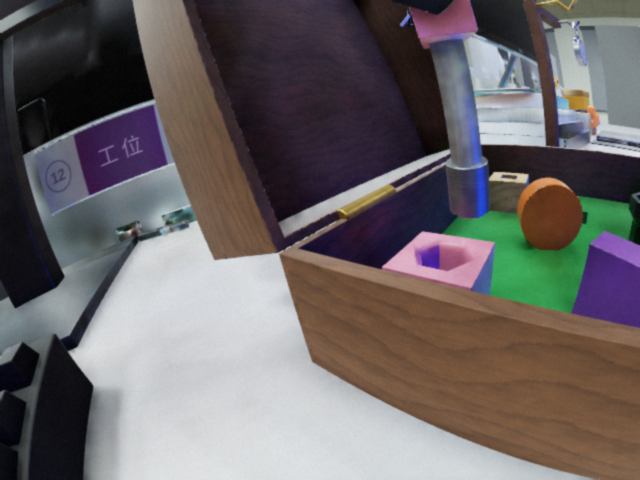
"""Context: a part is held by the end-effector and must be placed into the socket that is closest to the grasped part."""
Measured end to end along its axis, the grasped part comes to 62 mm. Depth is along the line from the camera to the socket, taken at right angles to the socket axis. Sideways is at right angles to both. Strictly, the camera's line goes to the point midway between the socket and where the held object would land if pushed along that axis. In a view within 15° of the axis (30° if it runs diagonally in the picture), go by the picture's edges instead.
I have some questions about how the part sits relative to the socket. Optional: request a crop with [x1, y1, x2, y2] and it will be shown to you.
[340, 10, 620, 290]
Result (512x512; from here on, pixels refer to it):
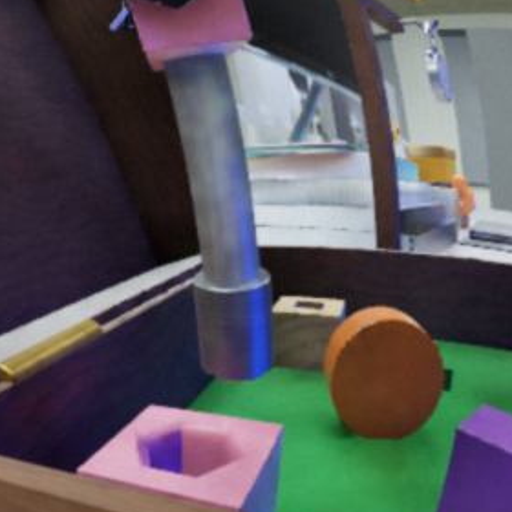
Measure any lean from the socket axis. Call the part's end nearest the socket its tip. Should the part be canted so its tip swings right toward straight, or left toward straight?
Left
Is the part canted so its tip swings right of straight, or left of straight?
Right
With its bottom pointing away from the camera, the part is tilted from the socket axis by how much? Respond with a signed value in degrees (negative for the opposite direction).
9
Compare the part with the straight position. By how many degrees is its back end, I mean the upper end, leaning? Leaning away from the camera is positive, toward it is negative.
-9°
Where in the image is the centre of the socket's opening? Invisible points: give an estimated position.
(188, 446)
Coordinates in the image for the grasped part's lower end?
(237, 363)
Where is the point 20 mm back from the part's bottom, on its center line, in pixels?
(226, 234)
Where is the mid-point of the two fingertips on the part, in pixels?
(157, 23)
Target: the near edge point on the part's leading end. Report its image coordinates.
(239, 383)
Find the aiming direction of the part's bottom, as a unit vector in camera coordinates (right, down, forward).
[0.29, 0.83, 0.48]
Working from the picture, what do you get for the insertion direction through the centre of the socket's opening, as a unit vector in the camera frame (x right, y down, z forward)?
[0.20, 0.91, 0.38]
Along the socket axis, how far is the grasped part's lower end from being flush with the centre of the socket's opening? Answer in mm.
12.1 mm
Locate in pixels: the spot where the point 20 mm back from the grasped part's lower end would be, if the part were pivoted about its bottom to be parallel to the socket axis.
(229, 230)
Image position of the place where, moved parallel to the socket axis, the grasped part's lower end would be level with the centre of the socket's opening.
(236, 436)
